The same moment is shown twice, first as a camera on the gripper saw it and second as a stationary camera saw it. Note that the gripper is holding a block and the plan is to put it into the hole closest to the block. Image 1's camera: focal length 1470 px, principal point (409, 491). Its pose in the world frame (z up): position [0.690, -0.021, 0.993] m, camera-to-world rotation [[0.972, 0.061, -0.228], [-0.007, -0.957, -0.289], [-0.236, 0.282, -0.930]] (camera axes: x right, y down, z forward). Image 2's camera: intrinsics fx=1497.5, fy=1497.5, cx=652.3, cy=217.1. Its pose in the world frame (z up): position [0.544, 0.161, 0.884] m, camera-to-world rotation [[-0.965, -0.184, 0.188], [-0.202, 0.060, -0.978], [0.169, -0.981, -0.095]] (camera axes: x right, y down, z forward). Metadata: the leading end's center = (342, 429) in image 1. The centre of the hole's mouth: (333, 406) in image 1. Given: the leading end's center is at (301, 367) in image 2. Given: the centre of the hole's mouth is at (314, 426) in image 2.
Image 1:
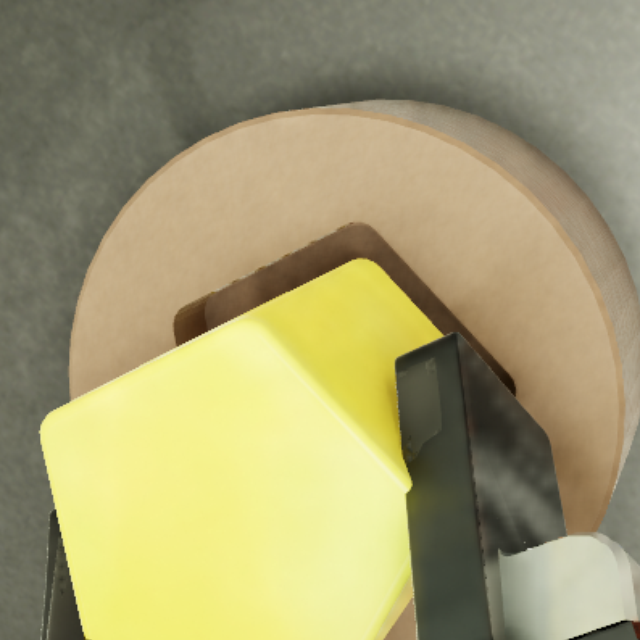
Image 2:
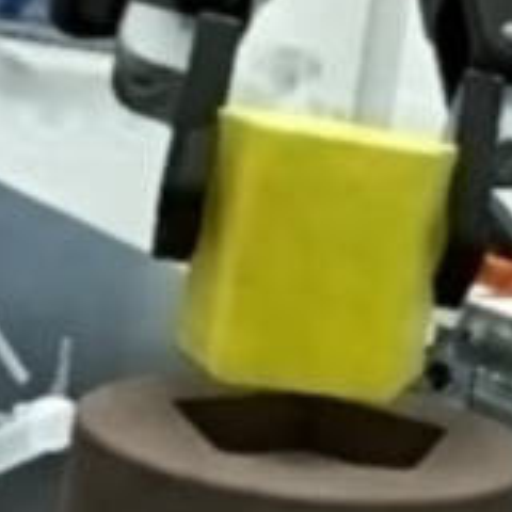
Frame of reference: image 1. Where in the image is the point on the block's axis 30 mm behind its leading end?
(257, 503)

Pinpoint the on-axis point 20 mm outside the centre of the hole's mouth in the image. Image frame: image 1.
(284, 446)

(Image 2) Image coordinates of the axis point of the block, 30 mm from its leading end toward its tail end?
(332, 187)

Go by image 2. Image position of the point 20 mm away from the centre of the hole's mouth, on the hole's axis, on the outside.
(332, 307)

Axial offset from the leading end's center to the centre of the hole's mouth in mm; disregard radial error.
9.1 mm

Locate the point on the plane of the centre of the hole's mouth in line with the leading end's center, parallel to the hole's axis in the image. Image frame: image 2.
(293, 421)

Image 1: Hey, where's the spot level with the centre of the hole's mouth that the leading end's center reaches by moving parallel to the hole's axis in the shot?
(362, 411)

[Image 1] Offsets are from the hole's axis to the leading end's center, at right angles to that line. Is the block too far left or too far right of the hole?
right

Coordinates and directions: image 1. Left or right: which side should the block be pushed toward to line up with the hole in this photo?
left

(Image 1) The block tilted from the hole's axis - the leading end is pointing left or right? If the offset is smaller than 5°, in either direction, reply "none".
none

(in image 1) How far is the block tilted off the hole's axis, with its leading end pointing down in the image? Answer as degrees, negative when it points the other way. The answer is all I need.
-1

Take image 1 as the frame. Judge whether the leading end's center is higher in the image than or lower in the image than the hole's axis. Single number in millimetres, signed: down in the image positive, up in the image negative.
0.4
